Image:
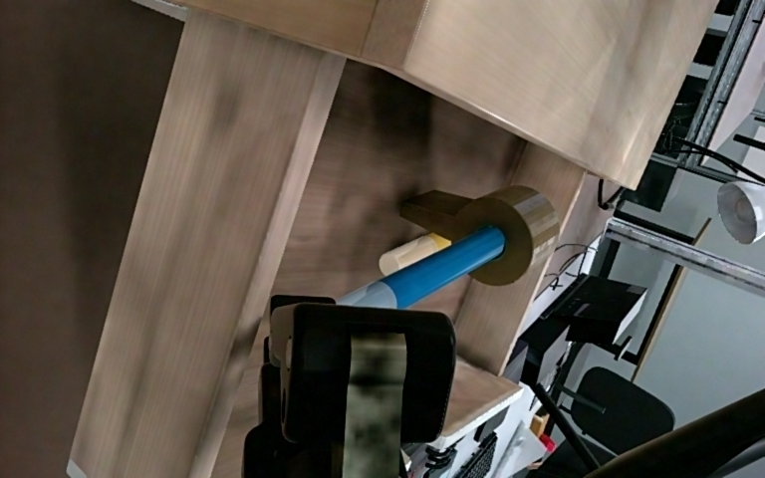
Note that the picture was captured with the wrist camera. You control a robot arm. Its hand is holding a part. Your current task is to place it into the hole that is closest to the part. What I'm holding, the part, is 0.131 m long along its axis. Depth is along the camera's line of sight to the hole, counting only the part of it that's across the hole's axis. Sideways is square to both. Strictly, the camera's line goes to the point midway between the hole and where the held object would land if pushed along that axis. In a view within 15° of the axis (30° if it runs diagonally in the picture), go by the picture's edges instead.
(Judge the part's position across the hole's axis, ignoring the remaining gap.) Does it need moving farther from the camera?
Yes.

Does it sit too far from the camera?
No.

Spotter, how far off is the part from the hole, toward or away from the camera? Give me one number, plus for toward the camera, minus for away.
+4.7 mm
